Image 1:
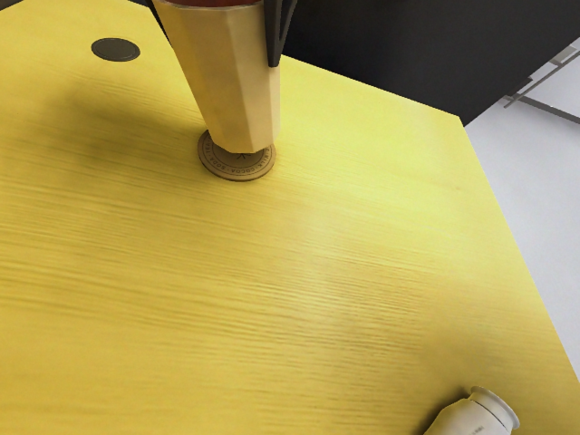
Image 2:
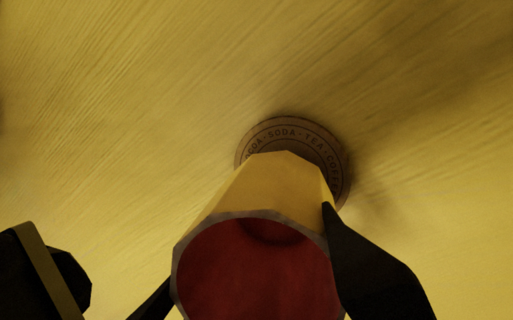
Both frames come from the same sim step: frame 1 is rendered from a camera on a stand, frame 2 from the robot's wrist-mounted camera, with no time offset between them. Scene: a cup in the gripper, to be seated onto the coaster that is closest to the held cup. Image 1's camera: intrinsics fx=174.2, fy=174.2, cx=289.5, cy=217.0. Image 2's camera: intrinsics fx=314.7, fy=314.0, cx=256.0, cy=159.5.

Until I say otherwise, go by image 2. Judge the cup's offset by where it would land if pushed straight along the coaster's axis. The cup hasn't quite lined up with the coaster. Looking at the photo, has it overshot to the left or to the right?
It has overshot to the left.

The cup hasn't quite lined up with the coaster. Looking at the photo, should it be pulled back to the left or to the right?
It should be pulled back to the right.

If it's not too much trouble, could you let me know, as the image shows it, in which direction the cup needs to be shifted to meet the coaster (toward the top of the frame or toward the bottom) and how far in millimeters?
Toward the top of the frame, 11 mm

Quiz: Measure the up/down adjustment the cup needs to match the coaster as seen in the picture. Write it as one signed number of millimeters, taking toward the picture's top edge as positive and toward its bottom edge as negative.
+11 mm

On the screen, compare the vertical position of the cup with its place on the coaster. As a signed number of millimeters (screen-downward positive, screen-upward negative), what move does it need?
-11 mm

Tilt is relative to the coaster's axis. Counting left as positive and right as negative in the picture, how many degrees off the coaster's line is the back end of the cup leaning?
-11°

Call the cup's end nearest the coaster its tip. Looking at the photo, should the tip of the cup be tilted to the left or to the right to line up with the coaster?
To the right.

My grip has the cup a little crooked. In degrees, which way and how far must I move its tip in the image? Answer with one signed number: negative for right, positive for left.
-11°

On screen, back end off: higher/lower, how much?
Higher, 5°
